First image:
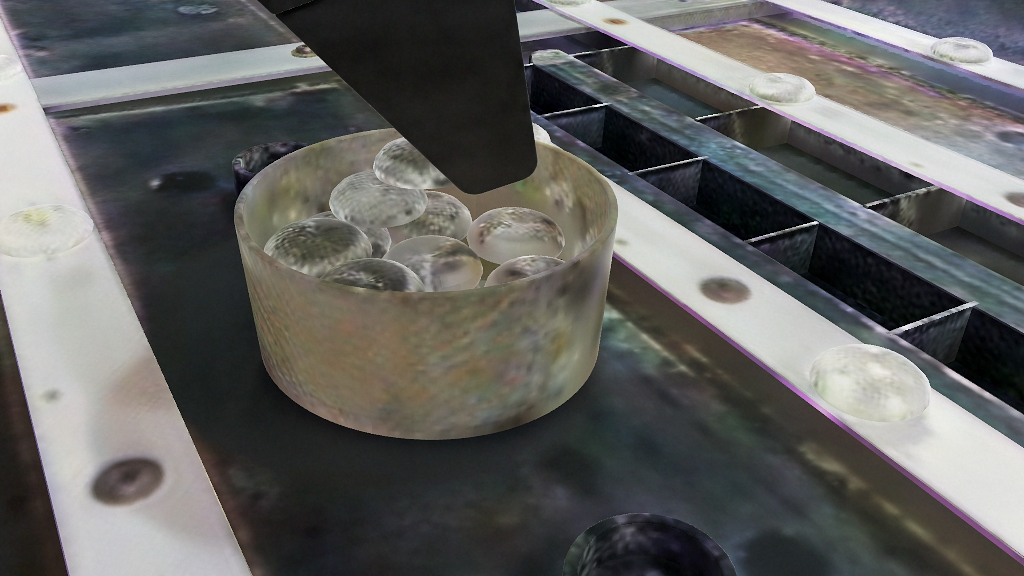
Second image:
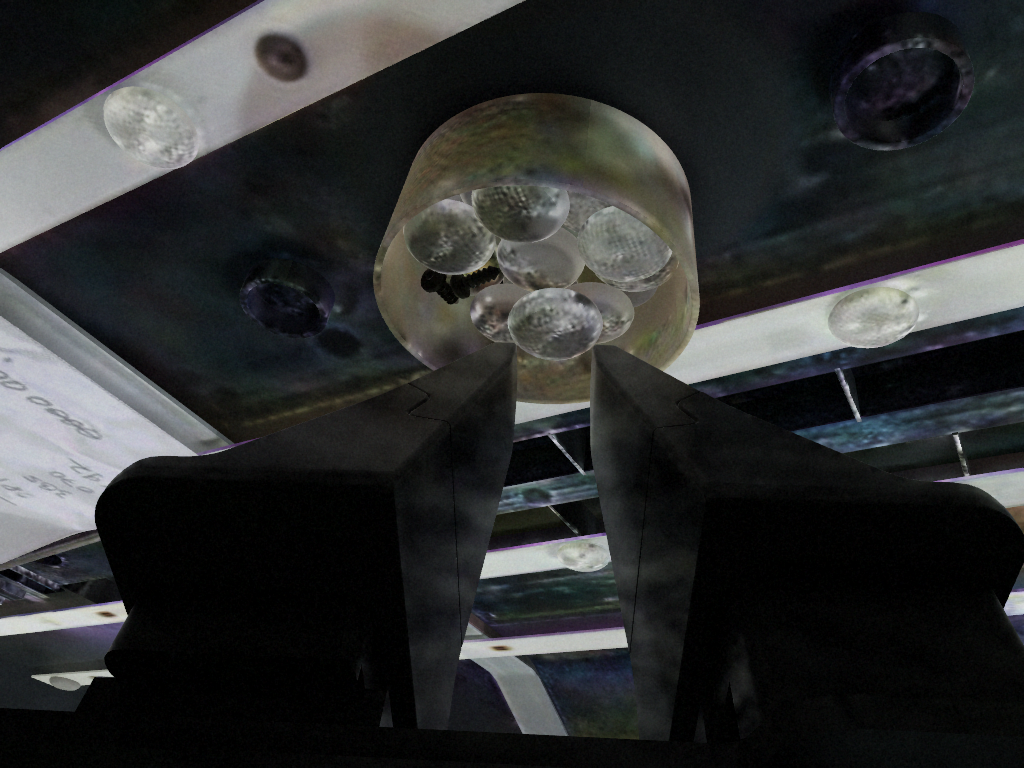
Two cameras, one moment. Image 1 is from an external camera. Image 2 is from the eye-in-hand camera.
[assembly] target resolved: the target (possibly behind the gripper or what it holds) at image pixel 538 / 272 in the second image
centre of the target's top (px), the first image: (430, 249)
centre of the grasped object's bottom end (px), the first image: (427, 170)
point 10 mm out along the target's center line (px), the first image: (428, 188)
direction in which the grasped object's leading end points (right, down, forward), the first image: [0.01, 0.89, 0.46]
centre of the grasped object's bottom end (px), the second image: (555, 320)
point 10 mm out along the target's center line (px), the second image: (532, 314)
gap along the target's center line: 11 mm
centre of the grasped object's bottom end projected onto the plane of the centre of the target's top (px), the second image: (561, 272)
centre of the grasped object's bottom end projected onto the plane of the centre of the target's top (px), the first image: (429, 237)
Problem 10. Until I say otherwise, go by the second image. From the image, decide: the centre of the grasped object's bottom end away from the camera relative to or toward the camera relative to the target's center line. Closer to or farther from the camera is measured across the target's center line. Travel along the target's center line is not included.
toward
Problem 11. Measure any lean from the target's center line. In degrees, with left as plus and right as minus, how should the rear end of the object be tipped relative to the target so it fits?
+4°
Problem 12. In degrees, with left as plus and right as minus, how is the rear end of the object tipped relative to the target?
-4°
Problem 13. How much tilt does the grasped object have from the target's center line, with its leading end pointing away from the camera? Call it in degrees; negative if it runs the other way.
+2
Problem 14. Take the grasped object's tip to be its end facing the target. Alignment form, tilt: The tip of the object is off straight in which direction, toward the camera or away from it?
The tip is off straight by 2° away from the camera.
